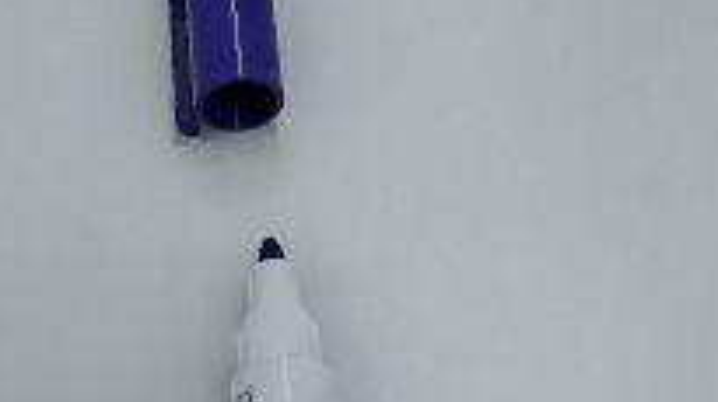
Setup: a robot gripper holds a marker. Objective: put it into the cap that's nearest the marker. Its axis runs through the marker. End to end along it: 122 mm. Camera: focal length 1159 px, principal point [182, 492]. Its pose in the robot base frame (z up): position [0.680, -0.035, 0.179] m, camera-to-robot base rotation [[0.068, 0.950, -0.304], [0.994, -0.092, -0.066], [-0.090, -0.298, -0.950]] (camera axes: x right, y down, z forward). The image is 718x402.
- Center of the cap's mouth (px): [239, 105]
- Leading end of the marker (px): [269, 238]
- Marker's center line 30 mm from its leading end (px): [282, 391]
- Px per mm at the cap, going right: 5.8
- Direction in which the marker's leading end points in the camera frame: [-0.03, -0.87, 0.49]
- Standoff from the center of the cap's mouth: 28 mm
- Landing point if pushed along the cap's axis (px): [254, 91]

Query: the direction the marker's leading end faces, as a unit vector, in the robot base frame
[-0.98, 0.02, -0.20]

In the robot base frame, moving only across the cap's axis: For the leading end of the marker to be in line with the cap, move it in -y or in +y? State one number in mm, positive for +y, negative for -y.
-3

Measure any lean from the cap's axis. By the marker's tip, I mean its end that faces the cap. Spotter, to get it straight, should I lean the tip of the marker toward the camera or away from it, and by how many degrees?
Toward the camera, 12°

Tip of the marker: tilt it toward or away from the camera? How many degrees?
Toward, 12°

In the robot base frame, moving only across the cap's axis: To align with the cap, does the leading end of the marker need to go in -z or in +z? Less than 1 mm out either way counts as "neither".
-z

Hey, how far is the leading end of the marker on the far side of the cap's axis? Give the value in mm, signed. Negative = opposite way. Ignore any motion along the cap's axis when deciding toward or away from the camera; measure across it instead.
-3

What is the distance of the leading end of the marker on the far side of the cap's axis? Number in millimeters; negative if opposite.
-3
